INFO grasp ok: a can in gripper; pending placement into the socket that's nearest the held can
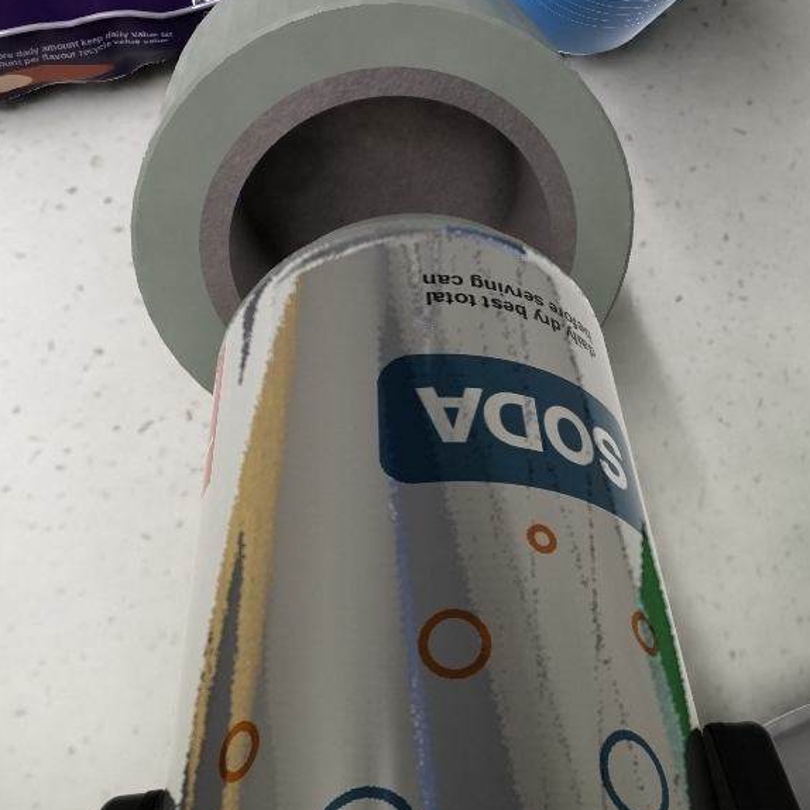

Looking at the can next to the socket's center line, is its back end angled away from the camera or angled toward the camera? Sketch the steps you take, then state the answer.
Leading end at (412, 322)
50 mm back along its center line: (431, 618)
If it were straight, that would be at (457, 543)
The difference has a component of 79.1 px away from the camera
At about 6.17 px/mm, that's 79.1 / 6.17 = 12.8 mm
Its back end leans asin(12.8 / 50) = 15° that way, so its leading end points toward the camera
Answer: Away
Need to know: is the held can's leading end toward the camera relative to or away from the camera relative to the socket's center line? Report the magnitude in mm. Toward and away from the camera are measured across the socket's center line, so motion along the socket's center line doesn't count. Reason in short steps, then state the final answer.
Leading end at (412, 322), socket at (394, 250)
Gap along the axis ≈ 32.9 mm
Pushed straight in, it lands at (393, 233)
Its miss has a component of 17.4 px toward the camera
Scale that way ≈ 4.83 px/mm
Offset = 17.4 / 4.83 = 3.6 mm
Answer: Toward, 3.6 mm
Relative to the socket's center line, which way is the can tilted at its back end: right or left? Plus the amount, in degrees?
Left, 6°
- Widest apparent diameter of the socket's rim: 323 px
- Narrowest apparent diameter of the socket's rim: 286 px
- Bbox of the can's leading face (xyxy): [258, 208, 559, 416]
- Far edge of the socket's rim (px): (421, 380)
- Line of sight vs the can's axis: 46°
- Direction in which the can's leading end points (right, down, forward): [-0.12, -0.69, 0.71]
